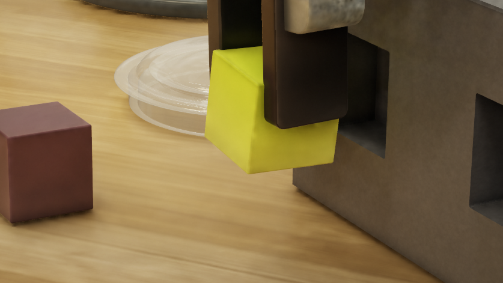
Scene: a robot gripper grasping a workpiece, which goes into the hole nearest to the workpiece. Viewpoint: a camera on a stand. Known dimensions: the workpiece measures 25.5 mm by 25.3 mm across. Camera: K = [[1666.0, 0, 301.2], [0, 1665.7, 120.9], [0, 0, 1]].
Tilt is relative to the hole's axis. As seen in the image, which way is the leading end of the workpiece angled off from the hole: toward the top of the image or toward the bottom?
bottom
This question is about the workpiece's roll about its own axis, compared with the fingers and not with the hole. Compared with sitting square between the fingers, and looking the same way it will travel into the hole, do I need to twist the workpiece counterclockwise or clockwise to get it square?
counterclockwise
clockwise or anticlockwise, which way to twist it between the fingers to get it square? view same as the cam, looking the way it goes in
anticlockwise
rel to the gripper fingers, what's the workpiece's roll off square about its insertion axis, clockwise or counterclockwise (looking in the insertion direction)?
clockwise
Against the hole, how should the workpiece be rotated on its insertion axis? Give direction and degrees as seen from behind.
Anticlockwise 6°
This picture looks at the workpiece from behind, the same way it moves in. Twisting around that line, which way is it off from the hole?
Clockwise.
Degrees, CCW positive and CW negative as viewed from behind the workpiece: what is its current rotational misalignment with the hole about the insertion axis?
-6°
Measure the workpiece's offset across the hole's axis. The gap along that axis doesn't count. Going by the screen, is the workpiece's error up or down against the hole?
The error is down on the screen.
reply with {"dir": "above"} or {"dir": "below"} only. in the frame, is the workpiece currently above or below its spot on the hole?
{"dir": "below"}
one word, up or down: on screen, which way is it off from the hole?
down
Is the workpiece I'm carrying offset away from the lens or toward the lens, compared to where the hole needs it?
It's offset toward the lens.
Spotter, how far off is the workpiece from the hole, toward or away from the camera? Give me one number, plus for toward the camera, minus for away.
+2 mm
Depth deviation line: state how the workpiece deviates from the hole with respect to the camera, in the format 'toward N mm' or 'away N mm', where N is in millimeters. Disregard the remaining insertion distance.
toward 2 mm
